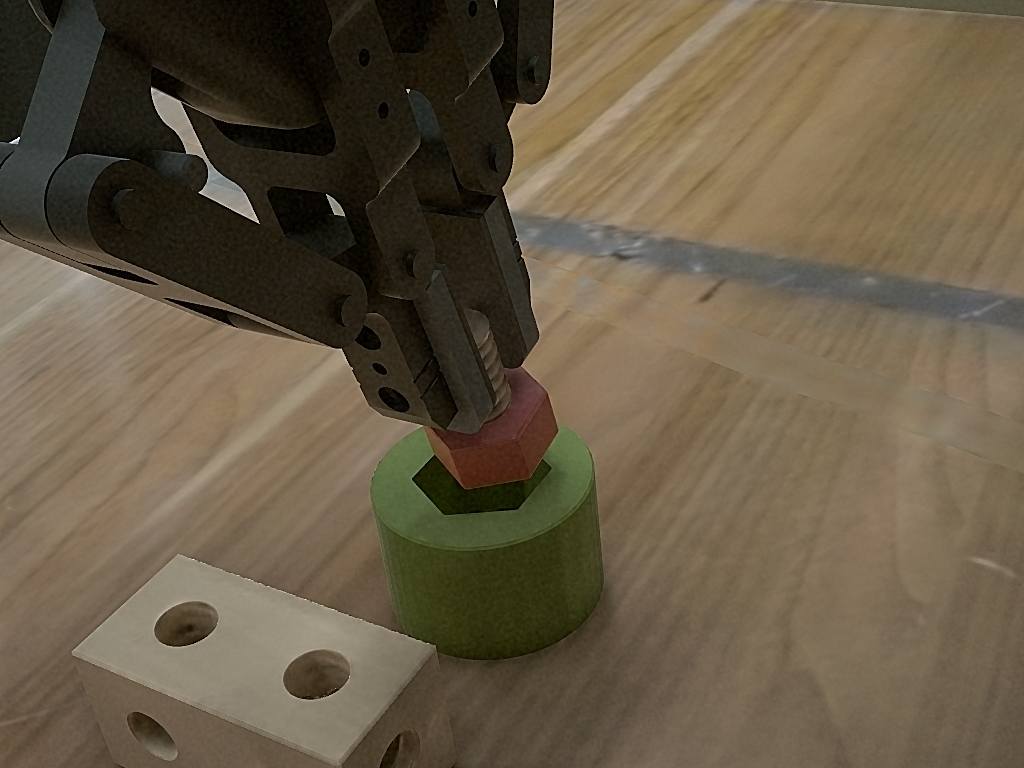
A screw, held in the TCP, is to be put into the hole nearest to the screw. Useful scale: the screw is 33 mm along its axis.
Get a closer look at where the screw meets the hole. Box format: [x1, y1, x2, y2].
[420, 310, 730, 620]
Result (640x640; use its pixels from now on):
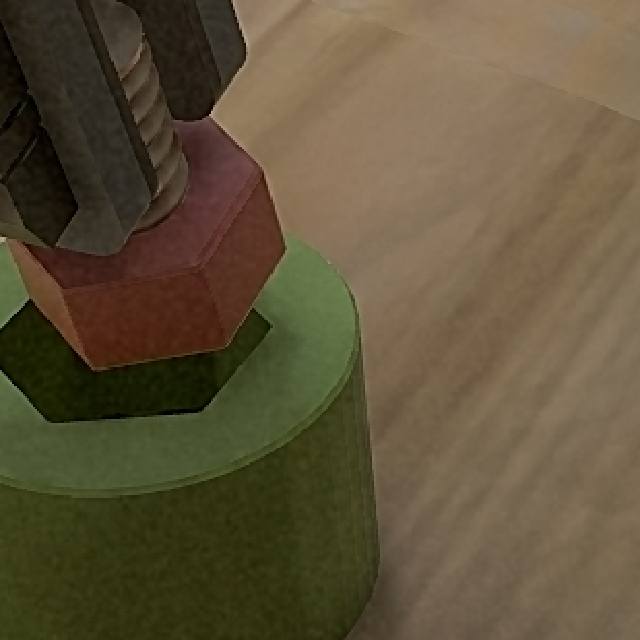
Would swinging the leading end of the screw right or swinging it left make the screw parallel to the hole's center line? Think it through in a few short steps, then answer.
Leading end at (158, 275)
10 mm back along its center line: (134, 206)
If it were straight, that would be at (146, 192)
The difference has a component of 14.8 px left
At about 10.46 px/mm, that's 14.8 / 10.46 = 1.4 mm
Its upper end leans asin(1.4 / 10) = 8° that way, so its leading end points right
Answer: Left
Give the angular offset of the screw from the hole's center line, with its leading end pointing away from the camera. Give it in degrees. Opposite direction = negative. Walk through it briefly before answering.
Leading end at (158, 275)
10 mm back along its center line: (134, 206)
If it were straight, that would be at (146, 192)
The difference has a component of 10.2 px closer to the camera
At about 5.94 px/mm, that's 10.2 / 5.94 = 1.7 mm
Its upper end leans asin(1.7 / 10) = 10° that way, so its leading end points farther from the camera
Answer: 10
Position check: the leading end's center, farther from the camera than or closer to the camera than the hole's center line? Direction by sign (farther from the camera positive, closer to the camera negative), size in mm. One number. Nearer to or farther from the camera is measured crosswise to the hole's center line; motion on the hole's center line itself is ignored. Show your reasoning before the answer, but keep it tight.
Leading end at (158, 275), hole at (127, 337)
Gap along the axis ≈ 6.2 mm
Pushed straight in, it lands at (164, 326)
Its miss has a component of 6.3 px farther from the camera
Scale that way ≈ 6.14 px/mm
Offset = 6.3 / 6.14 = 1.0 mm
Answer: 1.0
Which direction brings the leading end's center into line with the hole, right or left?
Left
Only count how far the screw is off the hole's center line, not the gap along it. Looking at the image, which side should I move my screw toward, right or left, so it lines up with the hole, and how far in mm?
Left, 3.9 mm
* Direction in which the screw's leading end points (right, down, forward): [0.22, 0.69, 0.69]
